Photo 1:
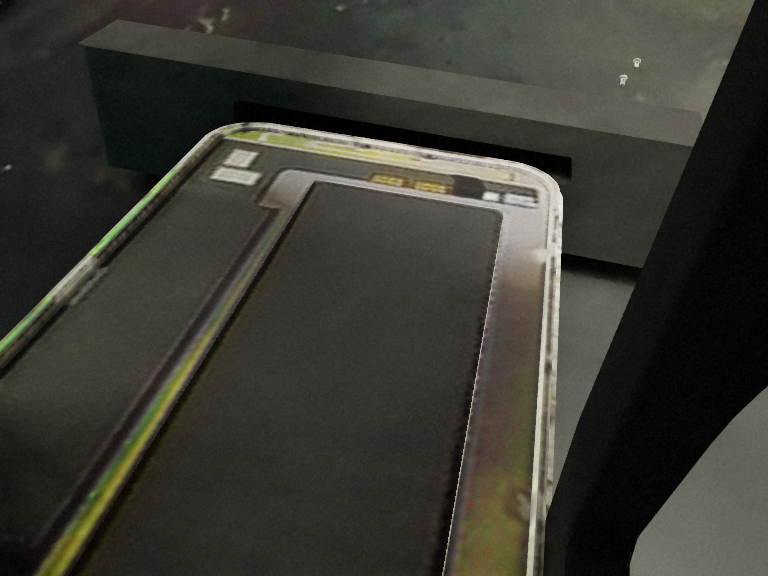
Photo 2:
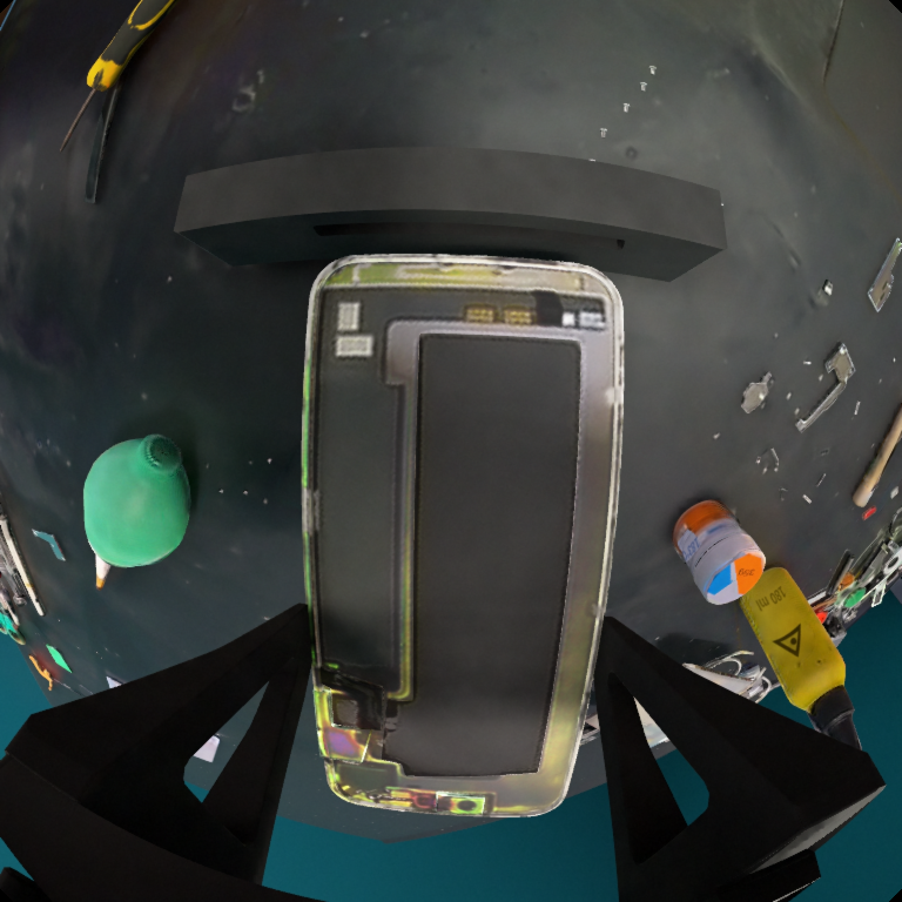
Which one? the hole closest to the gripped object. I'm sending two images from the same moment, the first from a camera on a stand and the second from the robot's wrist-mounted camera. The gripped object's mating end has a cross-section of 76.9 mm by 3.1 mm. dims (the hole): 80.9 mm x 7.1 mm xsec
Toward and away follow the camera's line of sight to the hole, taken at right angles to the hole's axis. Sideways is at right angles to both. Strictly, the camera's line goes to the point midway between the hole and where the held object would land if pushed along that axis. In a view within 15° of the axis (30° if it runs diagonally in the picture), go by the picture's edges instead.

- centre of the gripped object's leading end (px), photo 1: (391, 145)
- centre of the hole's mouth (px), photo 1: (397, 141)
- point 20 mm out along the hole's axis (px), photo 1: (376, 184)
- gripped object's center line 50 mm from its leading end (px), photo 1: (321, 275)
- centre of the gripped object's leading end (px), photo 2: (470, 253)
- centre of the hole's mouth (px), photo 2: (470, 229)
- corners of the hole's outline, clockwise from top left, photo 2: (311, 225), (629, 241), (620, 250), (320, 236)
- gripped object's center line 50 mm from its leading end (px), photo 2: (459, 462)
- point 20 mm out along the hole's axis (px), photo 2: (467, 303)
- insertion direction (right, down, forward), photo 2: [0.05, -1.00, -0.08]
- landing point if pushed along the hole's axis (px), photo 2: (471, 224)
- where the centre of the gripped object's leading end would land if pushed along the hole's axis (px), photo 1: (398, 130)
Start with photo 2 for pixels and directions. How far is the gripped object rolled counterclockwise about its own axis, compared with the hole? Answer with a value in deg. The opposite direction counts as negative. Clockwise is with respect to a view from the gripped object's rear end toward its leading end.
+1
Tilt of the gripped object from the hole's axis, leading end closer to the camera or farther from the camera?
farther
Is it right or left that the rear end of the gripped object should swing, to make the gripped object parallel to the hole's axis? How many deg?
0°
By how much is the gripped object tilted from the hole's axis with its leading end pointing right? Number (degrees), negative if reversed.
0
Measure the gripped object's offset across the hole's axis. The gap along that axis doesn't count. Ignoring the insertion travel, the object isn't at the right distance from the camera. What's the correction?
Move it farther from the camera.
